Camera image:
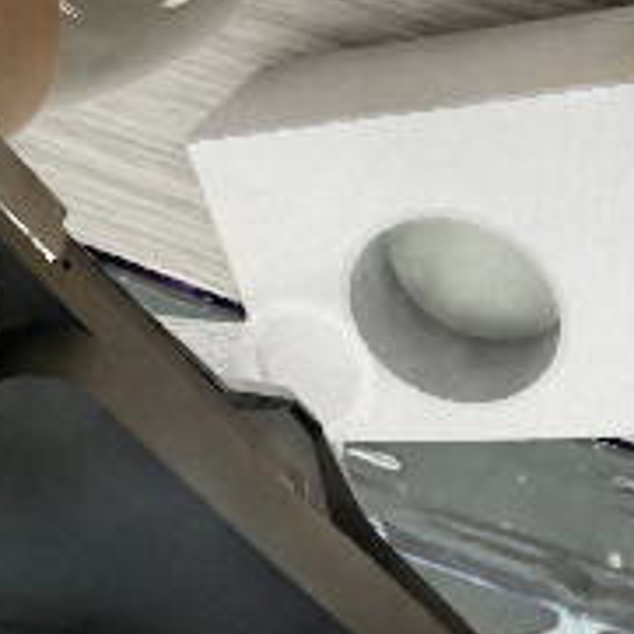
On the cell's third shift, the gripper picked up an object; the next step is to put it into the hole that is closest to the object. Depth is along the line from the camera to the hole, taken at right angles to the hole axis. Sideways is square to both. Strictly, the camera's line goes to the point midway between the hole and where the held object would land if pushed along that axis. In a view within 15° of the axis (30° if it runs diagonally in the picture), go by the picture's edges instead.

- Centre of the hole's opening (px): [452, 314]
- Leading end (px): [308, 368]
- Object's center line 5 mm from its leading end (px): [296, 378]
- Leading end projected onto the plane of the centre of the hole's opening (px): [322, 347]
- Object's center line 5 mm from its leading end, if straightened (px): [299, 382]

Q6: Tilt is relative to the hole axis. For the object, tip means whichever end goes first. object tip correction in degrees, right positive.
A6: -10

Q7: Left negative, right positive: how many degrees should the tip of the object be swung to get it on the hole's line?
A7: -10°

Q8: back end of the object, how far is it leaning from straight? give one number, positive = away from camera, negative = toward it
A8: -5°

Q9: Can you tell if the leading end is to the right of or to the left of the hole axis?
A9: Left

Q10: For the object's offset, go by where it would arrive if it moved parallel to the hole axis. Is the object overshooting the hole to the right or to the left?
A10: left

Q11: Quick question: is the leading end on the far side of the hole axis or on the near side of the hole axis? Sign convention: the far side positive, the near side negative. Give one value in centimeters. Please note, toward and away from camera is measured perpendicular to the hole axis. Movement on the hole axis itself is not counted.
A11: 2.6
